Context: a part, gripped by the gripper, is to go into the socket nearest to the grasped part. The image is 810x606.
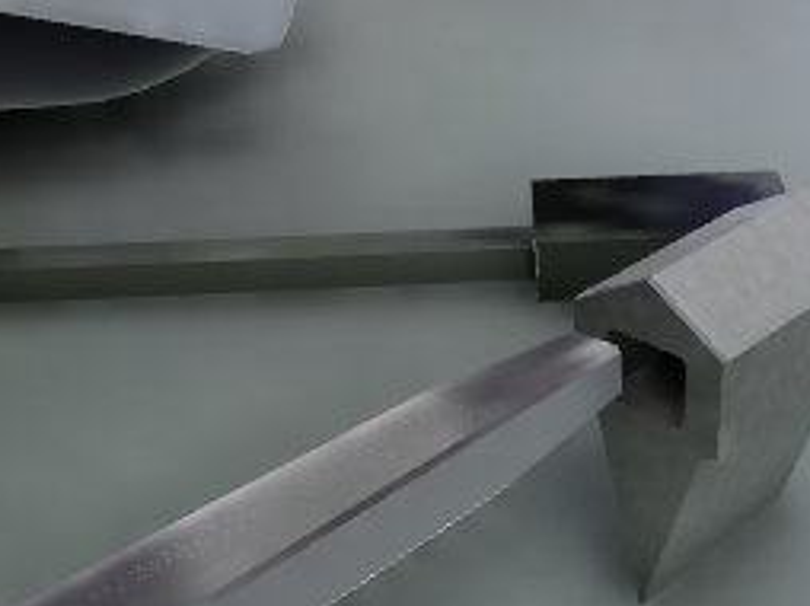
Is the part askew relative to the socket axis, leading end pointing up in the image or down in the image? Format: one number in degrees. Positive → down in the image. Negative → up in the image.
0

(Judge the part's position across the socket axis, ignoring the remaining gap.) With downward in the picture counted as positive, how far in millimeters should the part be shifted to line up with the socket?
+3.4 mm

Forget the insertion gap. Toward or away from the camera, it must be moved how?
Away from the camera
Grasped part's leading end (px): [596, 362]
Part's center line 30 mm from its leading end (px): [327, 521]
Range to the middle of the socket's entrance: 12.2 cm
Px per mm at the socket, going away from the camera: 7.4
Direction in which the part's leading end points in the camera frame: [0.67, -0.47, 0.58]
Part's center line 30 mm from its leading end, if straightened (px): [328, 523]
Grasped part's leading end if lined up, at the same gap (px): [609, 400]
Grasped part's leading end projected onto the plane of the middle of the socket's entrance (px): [632, 340]
